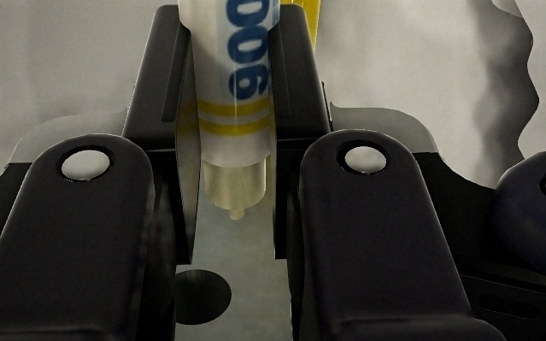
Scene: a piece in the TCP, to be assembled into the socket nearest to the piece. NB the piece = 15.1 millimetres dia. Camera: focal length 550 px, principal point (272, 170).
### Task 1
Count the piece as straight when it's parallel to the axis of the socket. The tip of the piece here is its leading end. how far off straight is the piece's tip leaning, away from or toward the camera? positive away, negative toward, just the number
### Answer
+5.3°

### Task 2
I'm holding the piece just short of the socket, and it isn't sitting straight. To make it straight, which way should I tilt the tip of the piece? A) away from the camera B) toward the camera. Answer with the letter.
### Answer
B

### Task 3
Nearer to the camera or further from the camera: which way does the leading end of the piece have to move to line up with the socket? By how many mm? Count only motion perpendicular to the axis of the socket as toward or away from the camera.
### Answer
2.9 mm nearer

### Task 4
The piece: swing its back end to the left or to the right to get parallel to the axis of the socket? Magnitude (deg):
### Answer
1.7 deg right

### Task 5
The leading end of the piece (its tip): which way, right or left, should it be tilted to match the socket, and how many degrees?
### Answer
Left, 1.7°
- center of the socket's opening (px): (194, 295)
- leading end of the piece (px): (236, 218)
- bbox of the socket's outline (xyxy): [157, 269, 231, 324]
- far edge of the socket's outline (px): (195, 269)
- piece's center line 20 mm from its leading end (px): (233, 138)
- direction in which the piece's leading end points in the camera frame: [-0.02, 0.77, 0.64]
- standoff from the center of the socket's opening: 18.7 mm
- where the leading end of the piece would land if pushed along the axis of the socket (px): (236, 283)
